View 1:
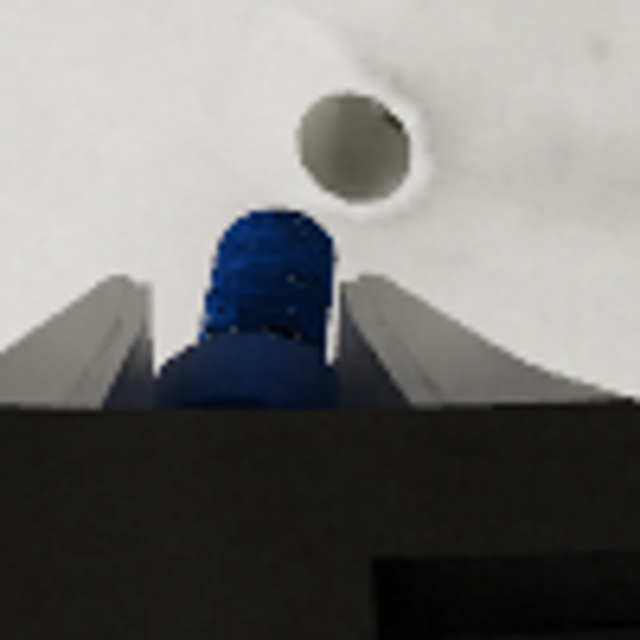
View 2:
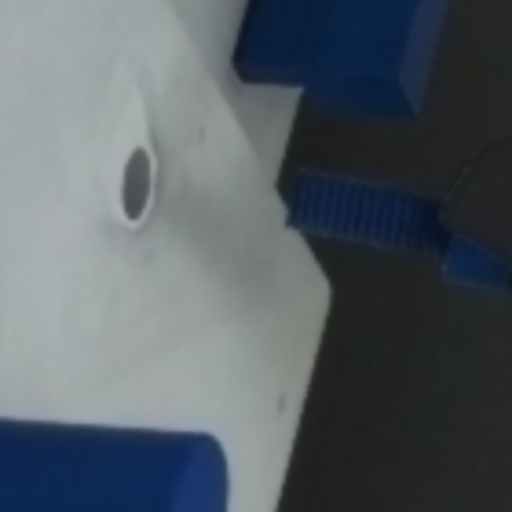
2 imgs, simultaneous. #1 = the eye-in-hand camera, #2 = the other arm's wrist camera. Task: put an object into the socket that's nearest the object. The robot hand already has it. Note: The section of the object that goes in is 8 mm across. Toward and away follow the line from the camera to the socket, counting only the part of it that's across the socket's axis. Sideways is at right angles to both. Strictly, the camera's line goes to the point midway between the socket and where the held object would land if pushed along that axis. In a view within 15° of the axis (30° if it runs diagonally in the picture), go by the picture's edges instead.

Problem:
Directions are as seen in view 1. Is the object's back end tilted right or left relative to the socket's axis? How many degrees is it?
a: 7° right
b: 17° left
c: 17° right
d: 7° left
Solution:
c

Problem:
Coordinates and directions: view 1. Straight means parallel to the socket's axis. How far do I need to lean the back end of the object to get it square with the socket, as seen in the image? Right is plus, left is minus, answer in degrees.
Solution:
-17°

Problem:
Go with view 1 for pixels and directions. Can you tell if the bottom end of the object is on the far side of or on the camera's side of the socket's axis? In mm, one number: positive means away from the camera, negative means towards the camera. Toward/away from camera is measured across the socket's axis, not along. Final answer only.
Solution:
-1.2

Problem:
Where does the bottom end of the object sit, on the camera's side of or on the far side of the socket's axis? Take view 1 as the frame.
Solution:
camera's side
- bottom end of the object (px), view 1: [276, 254]
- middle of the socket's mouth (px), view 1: [353, 148]
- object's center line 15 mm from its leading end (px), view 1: [257, 370]
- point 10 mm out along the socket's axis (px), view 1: [301, 200]
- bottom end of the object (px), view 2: [291, 197]
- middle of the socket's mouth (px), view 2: [137, 183]
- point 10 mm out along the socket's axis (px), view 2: [216, 189]
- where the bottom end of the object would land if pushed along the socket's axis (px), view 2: [142, 186]
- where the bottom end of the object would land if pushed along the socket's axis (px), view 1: [377, 152]
